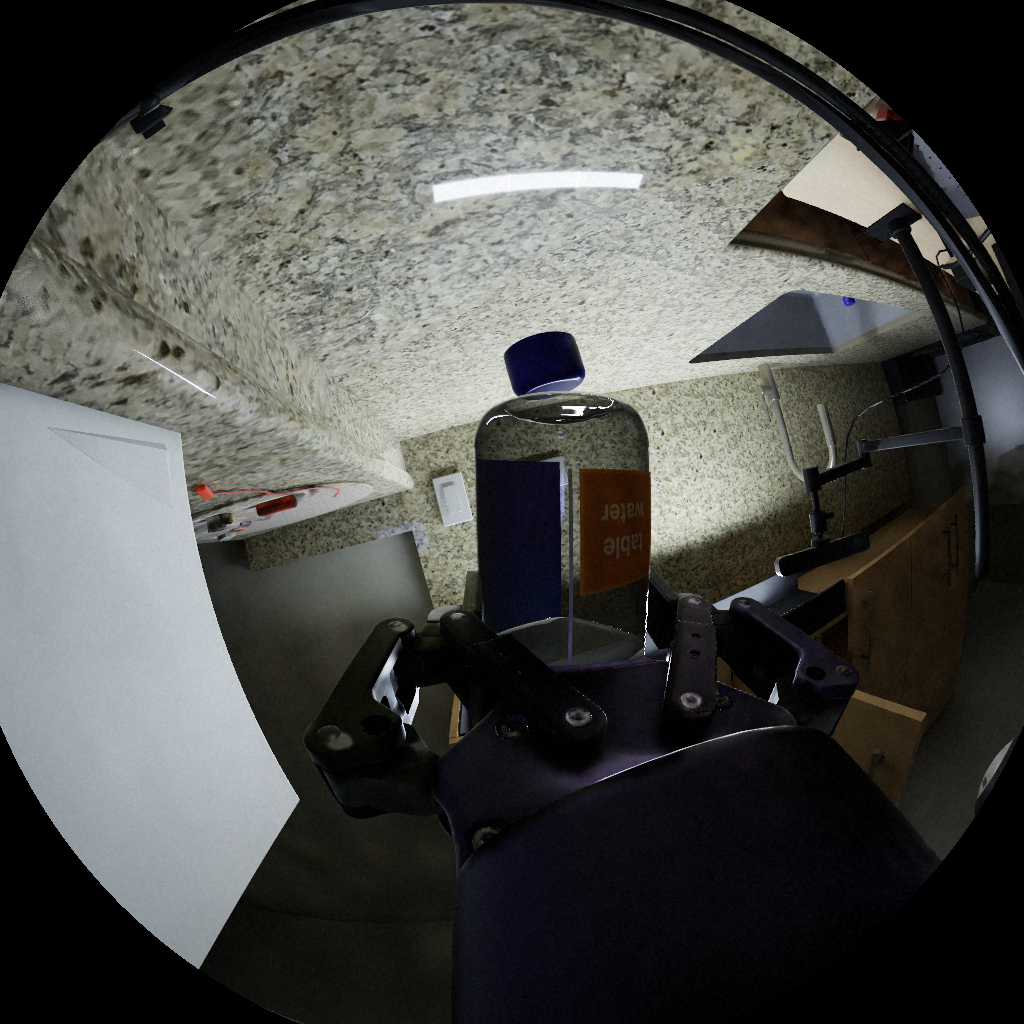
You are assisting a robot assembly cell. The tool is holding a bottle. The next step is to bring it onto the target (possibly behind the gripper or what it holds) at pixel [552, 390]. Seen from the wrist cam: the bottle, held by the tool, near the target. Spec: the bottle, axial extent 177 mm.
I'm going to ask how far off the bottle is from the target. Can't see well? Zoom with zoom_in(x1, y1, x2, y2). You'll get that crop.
zoom_in(430, 360, 750, 680)
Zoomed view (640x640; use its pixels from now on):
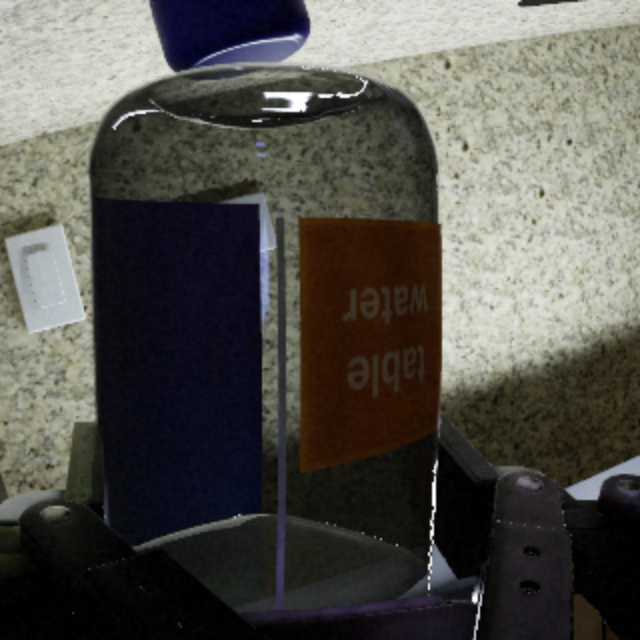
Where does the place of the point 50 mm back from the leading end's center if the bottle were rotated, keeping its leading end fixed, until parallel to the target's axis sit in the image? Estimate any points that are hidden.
[326, 334]
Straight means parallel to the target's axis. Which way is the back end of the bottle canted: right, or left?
It's canted left.
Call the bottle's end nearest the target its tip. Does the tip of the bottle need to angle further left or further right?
Further left
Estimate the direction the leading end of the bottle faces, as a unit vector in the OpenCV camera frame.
[-0.02, -1.00, -0.06]
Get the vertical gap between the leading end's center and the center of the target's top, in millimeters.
7 mm
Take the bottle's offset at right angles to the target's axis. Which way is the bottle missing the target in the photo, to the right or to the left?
It's missing it to the right.
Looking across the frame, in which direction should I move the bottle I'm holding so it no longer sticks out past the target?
To the left.
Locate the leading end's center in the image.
[261, 92]
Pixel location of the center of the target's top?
[244, 61]
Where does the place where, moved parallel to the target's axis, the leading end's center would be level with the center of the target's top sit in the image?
[252, 59]
